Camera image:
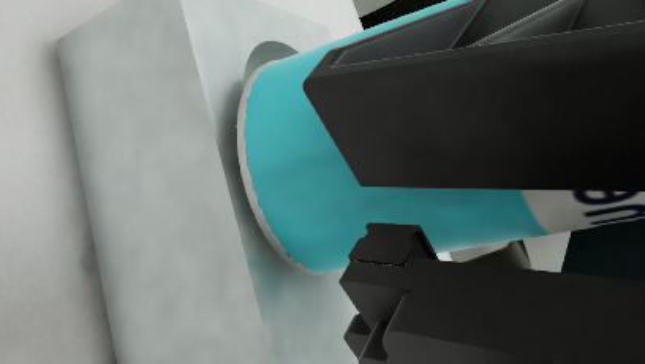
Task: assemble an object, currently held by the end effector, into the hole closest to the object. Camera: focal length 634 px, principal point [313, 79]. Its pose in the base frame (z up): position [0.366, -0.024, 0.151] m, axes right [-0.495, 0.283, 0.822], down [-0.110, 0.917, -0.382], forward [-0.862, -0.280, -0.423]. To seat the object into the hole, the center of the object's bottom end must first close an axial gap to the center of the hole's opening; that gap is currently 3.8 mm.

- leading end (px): [302, 164]
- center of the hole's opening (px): [306, 131]
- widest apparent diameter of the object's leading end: 219 px
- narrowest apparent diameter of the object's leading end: 108 px
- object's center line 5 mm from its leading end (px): [316, 160]
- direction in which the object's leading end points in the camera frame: [-0.85, 0.28, 0.45]
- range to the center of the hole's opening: 20.6 cm
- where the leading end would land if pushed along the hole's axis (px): [292, 168]
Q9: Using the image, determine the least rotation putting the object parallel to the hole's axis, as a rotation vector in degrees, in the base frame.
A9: [6, 0, 0]
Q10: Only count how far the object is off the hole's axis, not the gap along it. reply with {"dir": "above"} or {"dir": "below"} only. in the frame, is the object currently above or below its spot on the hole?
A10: {"dir": "below"}
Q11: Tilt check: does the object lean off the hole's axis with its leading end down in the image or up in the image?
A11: up
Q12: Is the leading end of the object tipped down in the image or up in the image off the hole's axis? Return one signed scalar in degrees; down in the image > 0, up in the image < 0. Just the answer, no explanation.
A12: -6
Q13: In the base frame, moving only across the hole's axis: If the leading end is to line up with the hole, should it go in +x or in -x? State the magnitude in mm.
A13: -x, 15.6 mm
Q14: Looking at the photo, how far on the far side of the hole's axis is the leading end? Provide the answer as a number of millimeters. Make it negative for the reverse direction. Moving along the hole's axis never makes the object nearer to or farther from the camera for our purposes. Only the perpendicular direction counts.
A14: -17.8
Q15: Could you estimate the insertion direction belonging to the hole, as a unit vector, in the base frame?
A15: [0.00, 0.00, -1.00]
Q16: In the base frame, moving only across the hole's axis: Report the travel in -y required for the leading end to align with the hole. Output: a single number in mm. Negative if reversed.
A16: 12.5
